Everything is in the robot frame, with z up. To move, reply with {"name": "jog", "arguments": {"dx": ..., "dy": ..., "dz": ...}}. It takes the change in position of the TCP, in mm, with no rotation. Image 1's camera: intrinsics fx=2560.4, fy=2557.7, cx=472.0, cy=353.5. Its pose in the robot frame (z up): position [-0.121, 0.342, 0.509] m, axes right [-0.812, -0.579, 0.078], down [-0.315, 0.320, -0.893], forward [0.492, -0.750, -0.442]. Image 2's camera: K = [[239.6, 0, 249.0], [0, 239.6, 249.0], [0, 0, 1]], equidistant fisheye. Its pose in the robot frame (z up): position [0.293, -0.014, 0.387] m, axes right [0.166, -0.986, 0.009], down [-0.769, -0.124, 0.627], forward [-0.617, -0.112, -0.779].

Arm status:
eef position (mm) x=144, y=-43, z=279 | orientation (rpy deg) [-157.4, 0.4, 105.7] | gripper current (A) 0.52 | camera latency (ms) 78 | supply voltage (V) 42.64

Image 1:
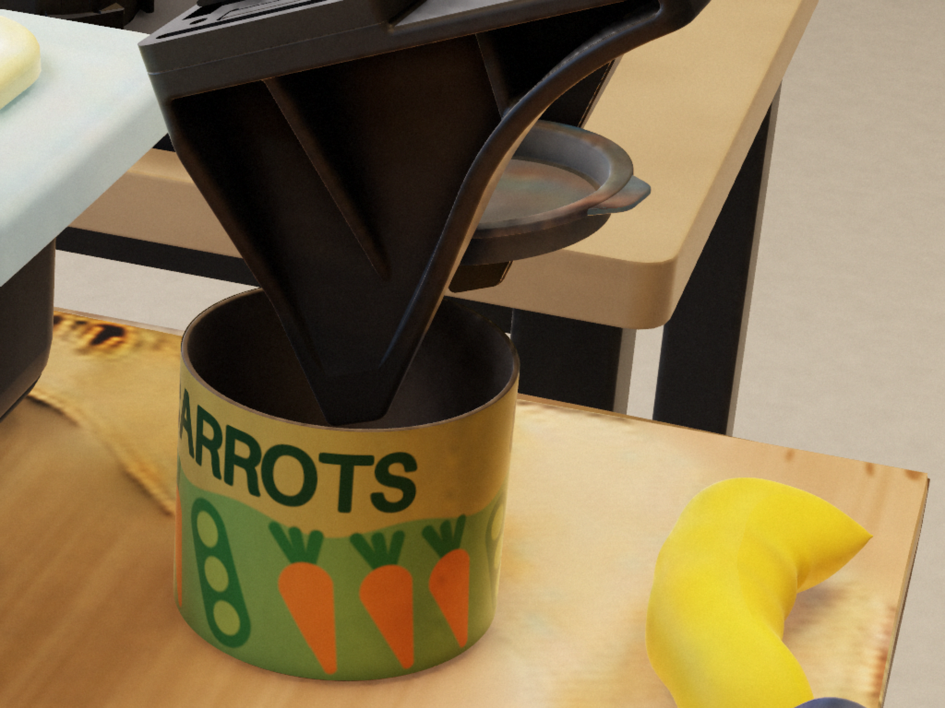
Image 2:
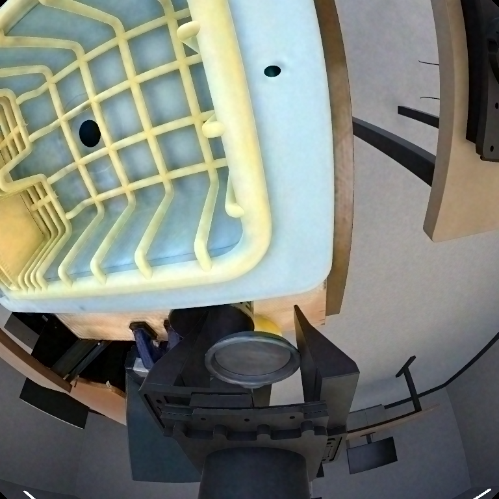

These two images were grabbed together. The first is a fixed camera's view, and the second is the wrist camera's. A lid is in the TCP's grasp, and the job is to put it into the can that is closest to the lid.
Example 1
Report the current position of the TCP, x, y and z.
x=144, y=-43, z=279

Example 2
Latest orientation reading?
[-157.4, 0.4, 105.7]
